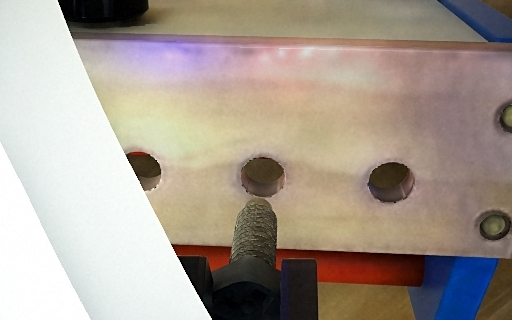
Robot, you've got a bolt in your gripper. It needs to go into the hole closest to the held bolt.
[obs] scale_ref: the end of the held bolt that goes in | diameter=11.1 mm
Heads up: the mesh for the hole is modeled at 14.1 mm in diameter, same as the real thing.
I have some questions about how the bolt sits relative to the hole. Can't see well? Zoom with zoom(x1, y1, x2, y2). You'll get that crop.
zoom(200, 130, 380, 310)
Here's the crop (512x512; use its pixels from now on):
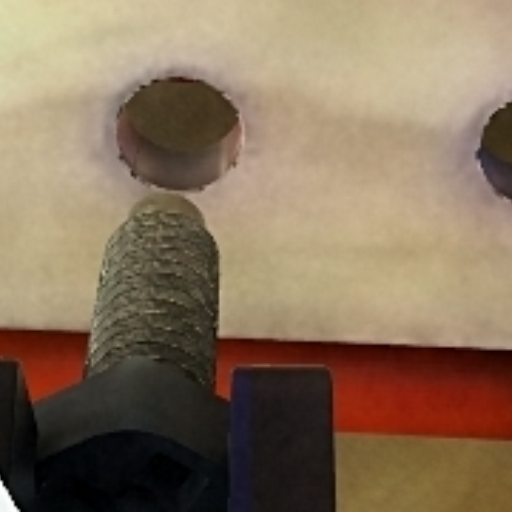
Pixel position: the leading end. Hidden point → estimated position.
(165, 227)
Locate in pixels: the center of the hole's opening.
(178, 136)
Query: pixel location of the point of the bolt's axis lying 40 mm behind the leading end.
(143, 452)
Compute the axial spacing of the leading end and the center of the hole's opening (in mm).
22.1 mm
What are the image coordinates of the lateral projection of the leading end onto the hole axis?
(167, 230)
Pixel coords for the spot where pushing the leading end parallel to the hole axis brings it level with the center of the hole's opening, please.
(177, 132)
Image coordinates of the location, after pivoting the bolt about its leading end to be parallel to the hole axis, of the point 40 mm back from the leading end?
(135, 468)
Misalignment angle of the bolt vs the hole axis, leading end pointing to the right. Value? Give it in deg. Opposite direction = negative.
-1
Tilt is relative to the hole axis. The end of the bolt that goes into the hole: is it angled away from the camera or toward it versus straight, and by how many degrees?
Away from the camera, 2°
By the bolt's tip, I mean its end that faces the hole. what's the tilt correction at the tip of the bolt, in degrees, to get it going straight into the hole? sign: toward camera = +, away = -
+2°
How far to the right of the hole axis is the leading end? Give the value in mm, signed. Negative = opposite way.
-0.2
